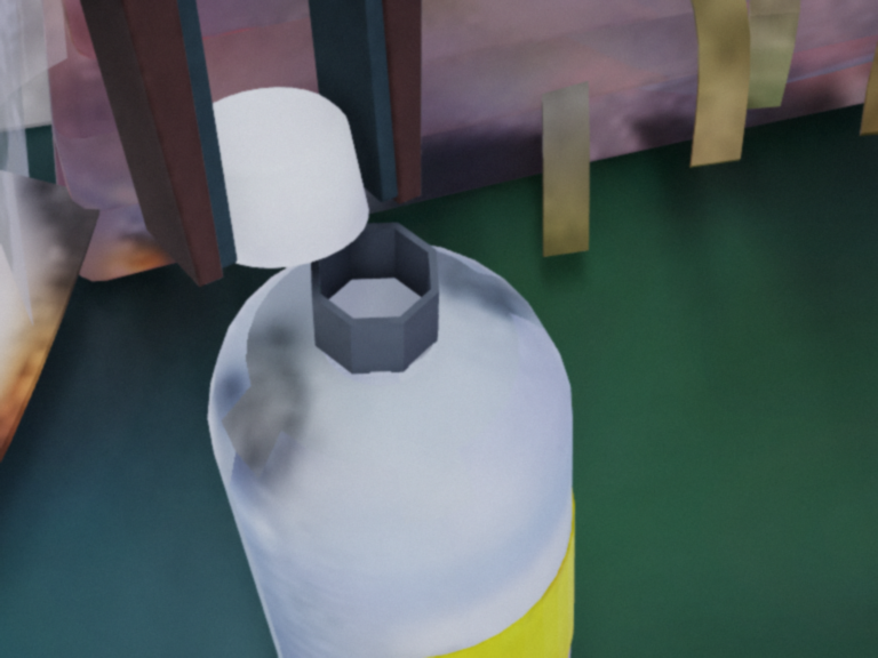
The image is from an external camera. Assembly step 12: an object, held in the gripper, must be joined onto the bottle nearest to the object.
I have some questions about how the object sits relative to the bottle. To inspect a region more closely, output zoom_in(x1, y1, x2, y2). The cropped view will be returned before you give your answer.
zoom_in(30, 0, 540, 510)
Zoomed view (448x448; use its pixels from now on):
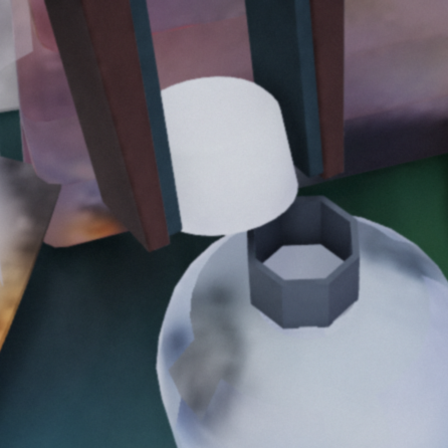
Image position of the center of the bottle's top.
[303, 239]
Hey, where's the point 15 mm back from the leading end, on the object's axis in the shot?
[214, 127]
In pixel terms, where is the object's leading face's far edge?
[227, 156]
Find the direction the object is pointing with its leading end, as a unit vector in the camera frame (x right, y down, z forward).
[0.09, 0.80, 0.60]
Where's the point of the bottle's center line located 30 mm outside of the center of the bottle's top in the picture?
[301, 138]
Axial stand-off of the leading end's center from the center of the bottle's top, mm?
8.3 mm
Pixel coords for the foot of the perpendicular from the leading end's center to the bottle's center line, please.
[302, 213]
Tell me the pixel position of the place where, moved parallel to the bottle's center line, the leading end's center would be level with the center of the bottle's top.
[228, 220]
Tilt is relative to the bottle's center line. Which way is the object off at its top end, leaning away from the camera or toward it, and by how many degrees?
Away from the camera, 18°
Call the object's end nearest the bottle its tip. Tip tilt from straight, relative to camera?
18° toward the camera.
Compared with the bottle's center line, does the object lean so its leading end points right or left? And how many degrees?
Right, 5°
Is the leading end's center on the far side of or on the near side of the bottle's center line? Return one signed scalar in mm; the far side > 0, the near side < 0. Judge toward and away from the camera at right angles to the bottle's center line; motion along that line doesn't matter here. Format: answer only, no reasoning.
5.6
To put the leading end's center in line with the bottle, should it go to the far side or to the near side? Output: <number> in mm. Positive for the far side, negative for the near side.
-5.6
